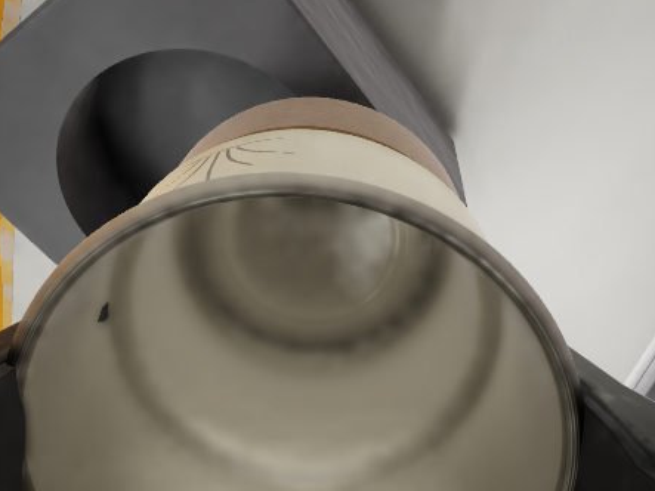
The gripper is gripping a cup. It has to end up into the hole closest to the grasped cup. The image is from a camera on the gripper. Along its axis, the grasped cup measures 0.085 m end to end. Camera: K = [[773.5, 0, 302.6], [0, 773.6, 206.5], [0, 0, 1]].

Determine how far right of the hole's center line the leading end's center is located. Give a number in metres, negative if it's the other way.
0.0307
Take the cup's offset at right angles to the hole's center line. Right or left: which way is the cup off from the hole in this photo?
It's off to the right.
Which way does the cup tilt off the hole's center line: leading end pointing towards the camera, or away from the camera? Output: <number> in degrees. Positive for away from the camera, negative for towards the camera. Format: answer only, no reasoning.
13.2
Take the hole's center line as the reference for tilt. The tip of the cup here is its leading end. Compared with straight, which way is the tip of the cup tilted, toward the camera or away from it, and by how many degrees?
Away from the camera, 13.2°
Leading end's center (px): (312, 236)
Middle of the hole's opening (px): (195, 183)
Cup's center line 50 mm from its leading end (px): (301, 337)
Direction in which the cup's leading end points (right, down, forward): [0.05, -0.32, 0.95]
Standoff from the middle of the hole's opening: 0.0172 m
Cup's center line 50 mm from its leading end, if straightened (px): (294, 390)
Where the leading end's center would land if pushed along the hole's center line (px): (316, 199)
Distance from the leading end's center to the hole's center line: 0.0310 m
